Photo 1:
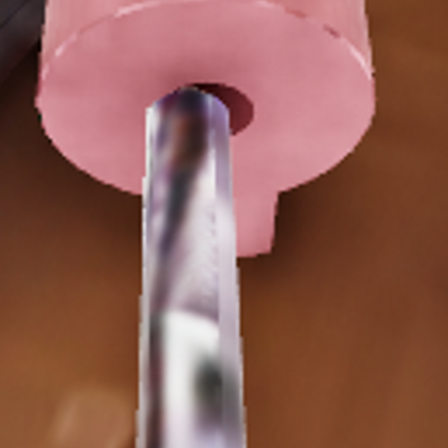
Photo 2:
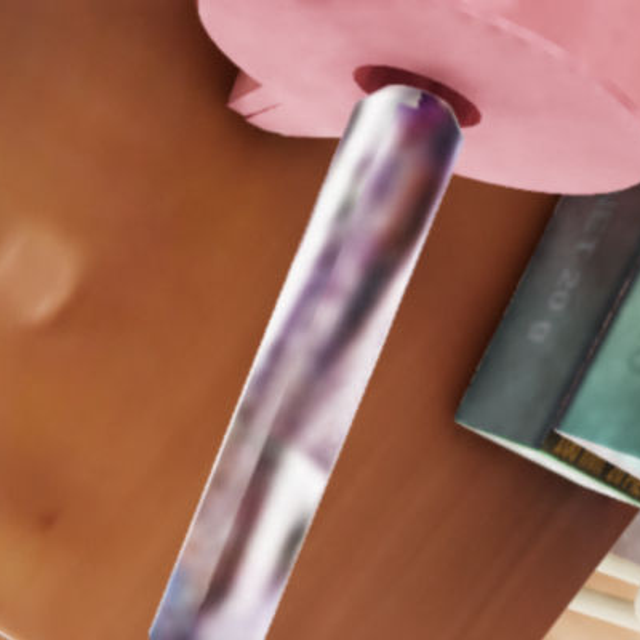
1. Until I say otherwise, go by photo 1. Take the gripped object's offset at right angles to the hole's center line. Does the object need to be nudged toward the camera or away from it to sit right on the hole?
Away from it
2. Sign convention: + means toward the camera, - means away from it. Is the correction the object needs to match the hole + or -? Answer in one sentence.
The correction is -.
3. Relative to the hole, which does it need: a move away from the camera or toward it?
away
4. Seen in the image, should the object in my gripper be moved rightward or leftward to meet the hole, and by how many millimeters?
Rightward, 3.0 mm
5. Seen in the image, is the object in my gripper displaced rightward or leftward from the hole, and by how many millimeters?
Leftward, 3.0 mm
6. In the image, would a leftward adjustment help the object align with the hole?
No
